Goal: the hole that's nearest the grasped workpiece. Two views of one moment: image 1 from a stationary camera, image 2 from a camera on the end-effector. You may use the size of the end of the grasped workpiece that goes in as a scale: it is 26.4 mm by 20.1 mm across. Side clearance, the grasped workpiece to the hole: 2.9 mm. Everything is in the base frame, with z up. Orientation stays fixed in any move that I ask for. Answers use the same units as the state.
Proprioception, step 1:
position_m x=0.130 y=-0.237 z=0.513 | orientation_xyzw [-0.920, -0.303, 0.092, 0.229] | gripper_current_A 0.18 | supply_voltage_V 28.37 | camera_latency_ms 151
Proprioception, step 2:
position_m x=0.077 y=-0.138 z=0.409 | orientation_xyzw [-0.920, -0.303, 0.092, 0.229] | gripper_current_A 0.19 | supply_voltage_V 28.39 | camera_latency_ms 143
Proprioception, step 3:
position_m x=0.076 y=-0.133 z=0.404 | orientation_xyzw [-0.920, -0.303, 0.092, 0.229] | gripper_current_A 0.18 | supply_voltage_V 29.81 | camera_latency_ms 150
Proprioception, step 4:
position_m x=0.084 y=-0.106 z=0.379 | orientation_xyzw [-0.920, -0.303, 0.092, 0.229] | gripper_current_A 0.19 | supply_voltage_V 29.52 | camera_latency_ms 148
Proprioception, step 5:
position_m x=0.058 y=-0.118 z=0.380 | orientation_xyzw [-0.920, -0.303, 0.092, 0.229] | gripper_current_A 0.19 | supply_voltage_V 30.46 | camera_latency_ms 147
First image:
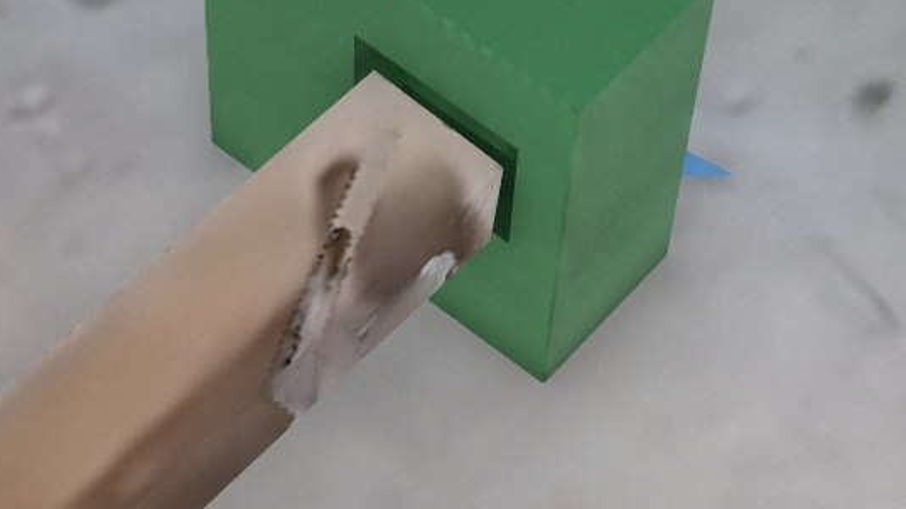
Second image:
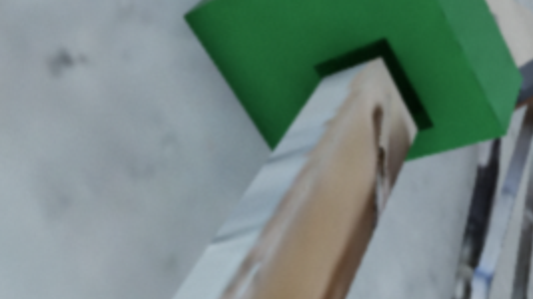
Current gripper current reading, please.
0.19 A
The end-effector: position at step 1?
x=0.130 y=-0.237 z=0.513
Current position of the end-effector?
x=0.058 y=-0.118 z=0.380
